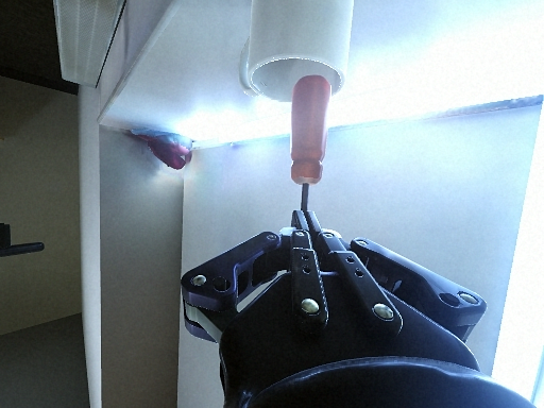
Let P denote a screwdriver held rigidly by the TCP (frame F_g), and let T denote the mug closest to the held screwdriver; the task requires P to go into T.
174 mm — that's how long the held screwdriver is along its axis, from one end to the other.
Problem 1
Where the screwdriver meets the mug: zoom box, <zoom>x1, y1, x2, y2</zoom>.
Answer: <zoom>160, 0, 440, 280</zoom>
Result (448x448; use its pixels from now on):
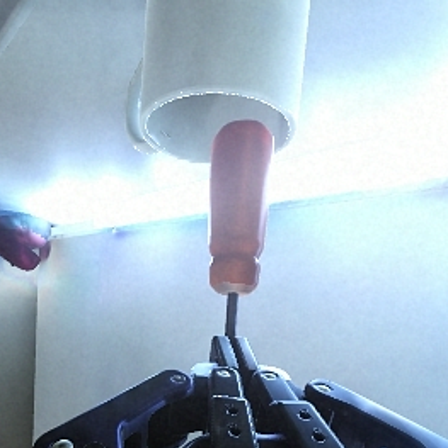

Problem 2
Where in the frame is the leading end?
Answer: [242, 137]

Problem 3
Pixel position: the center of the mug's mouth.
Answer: [216, 136]

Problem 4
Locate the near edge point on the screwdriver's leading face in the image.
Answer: [245, 117]

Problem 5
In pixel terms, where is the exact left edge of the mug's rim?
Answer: [146, 134]

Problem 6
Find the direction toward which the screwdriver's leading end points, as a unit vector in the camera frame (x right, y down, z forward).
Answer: [0.07, -0.99, 0.09]

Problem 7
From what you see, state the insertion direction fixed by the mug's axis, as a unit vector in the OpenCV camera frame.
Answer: [0.07, -0.99, -0.10]

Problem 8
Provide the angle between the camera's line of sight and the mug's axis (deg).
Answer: 66

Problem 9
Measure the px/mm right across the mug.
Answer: 1.7

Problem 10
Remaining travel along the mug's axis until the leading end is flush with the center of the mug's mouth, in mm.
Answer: 7.8 mm

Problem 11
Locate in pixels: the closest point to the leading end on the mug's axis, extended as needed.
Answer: [214, 150]

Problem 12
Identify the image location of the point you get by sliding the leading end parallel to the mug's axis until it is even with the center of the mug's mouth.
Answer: [244, 122]

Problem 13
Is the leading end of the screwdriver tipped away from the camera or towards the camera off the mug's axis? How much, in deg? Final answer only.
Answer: 11° away

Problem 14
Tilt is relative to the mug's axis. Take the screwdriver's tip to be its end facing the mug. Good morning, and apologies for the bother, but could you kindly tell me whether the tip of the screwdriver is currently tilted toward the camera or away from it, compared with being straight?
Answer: Away

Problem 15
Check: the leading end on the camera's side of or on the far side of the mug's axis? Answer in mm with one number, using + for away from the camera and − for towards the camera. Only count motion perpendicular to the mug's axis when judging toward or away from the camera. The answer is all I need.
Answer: -16.7

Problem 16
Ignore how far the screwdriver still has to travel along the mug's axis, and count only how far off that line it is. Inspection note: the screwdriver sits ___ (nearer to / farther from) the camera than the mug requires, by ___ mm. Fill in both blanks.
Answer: Nearer to, 16.7 mm
